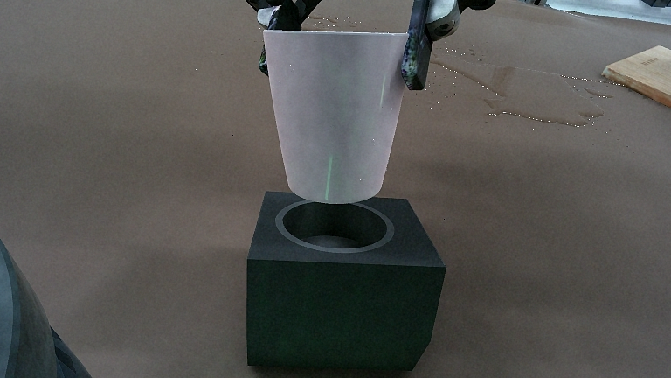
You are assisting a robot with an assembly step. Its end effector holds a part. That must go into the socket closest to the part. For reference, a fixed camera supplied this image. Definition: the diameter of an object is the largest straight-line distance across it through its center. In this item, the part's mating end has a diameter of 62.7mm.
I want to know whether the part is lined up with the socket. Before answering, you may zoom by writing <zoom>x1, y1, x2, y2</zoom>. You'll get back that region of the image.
<zoom>190, 0, 500, 310</zoom>
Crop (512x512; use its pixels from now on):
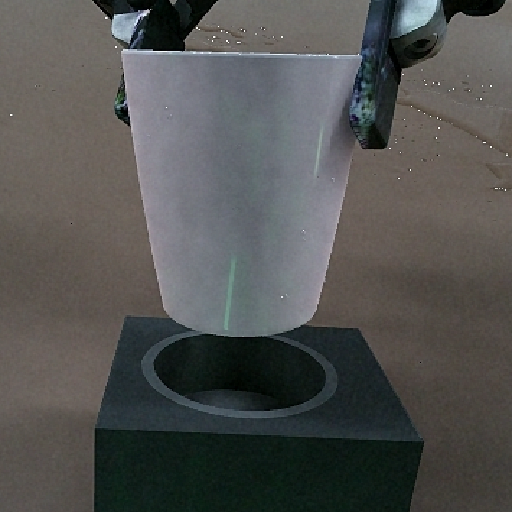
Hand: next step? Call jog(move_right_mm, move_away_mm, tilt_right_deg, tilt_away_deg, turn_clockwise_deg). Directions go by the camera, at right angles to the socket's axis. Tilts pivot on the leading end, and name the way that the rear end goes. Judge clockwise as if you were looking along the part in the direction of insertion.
jog(2.0, 4.0, 4, 0, 0)
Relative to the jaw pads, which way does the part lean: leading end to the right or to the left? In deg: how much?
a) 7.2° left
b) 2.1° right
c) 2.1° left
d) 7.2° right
c
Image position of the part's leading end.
(239, 308)
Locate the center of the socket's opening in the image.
(239, 367)
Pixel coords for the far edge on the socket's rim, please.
(242, 333)
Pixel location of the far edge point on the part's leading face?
(242, 284)
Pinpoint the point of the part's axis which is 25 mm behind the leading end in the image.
(241, 240)
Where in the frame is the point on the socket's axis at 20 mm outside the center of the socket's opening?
(244, 317)
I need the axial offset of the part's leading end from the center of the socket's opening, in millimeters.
24.9 mm
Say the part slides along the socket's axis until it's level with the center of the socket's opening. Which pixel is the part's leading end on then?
(234, 371)
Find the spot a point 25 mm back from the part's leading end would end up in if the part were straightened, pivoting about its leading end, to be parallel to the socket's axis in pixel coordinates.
(245, 240)
